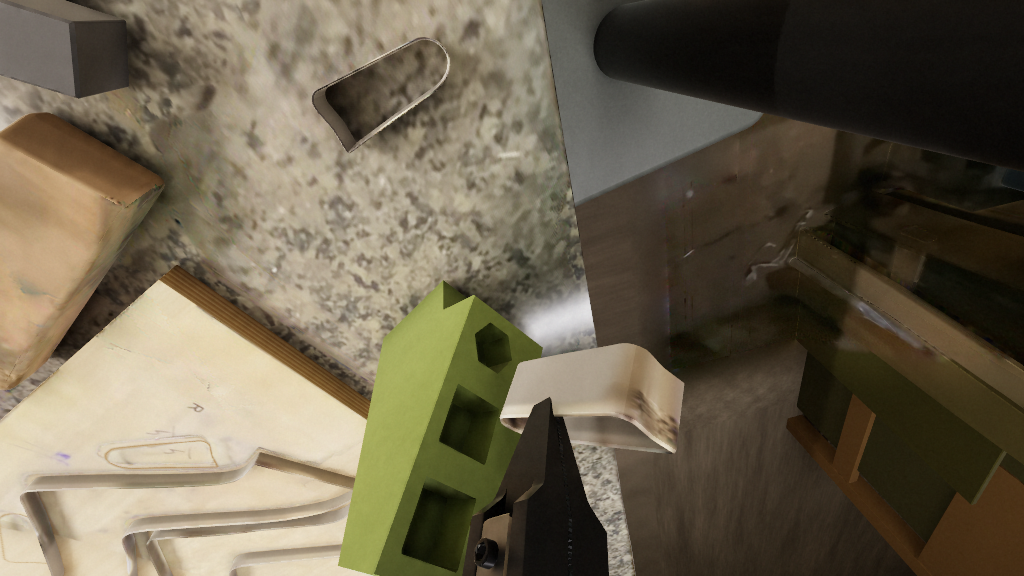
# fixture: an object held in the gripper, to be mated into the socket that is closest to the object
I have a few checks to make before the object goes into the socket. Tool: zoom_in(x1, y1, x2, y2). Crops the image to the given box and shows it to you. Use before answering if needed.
zoom_in(420, 250, 730, 560)
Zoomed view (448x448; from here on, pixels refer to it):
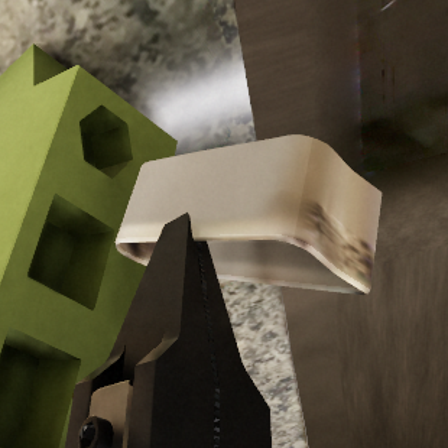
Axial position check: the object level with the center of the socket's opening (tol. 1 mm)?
No
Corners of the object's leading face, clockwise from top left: [137, 172], [163, 189], [139, 264], [111, 248]
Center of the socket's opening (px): [74, 251]
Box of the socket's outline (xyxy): [26, 192, 115, 311]
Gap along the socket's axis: 2.64 cm
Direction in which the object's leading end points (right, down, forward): [-0.64, 0.21, 0.74]
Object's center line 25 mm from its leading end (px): [213, 216]
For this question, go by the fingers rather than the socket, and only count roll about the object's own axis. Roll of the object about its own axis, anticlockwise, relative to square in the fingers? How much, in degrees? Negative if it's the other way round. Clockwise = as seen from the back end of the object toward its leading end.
-1
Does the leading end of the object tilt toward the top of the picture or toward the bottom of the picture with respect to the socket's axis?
Up
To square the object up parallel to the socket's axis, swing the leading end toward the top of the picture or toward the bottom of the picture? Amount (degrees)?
7 degrees down
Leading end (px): [138, 217]
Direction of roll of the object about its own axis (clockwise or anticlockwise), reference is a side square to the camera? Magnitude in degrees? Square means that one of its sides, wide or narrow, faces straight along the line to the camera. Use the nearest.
25 degrees clockwise
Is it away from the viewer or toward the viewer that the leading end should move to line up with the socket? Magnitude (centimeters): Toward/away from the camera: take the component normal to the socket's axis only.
0.01 cm toward
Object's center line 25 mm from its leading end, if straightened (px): [218, 201]
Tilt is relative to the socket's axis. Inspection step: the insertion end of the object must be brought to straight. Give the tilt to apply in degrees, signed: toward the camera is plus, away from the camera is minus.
6°
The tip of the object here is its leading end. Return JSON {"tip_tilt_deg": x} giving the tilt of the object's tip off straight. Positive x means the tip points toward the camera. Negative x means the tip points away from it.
{"tip_tilt_deg": -6}
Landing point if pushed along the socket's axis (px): [71, 232]
